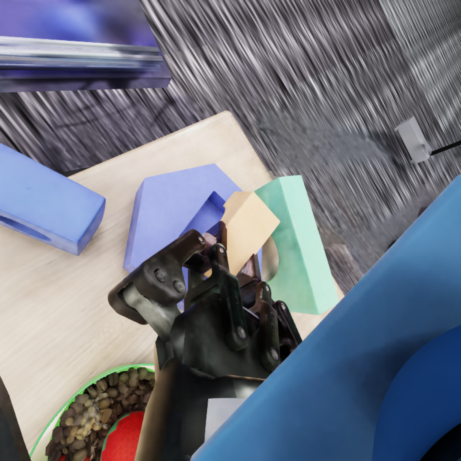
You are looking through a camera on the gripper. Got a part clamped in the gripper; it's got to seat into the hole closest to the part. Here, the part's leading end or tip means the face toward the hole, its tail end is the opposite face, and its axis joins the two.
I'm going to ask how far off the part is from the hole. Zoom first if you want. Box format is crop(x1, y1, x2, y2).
crop(110, 120, 270, 280)
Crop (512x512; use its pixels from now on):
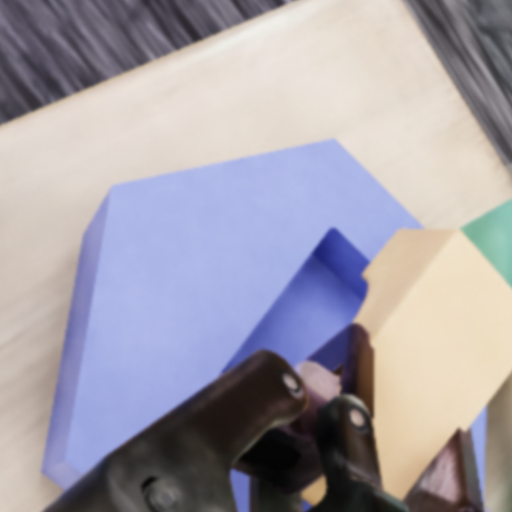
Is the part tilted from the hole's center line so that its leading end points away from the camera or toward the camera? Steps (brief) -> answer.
Leading end at (362, 365)
30 mm back along its center line: (404, 383)
If it were straight, that would be at (416, 345)
The difference has a component of 21.6 px toward the camera
At about 3.08 px/mm, that's 21.6 / 3.08 = 7.0 mm
Its tail end leans asin(7.0 / 30) = 13° that way, so its leading end points away from the camera
Answer: away
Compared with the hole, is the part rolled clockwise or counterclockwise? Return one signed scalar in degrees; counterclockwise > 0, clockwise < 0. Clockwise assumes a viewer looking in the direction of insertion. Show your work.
Across its leading end, its midline runs from (281, 467) to (440, 268)
Matched to the hole, that would run from (277, 464) to (443, 272)
So it's rolled about 2° counterclockwise
Answer: 2
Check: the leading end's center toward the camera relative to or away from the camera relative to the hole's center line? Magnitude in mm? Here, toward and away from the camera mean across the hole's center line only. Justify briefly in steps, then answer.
Leading end at (362, 365), hole at (315, 361)
Gap along the axis ≈ 14.5 mm
Pushed straight in, it lands at (340, 374)
Its miss has a component of 18.7 px away from the camera
Scale that way ≈ 2.8 px/mm
Offset = 18.7 / 2.8 = 6.7 mm
Answer: away, 6.7 mm
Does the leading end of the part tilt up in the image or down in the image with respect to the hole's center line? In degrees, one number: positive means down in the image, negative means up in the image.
-16
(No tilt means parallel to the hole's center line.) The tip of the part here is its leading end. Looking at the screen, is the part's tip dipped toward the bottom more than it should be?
No
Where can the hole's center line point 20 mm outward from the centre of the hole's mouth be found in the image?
(345, 348)
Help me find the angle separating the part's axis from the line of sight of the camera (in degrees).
24°
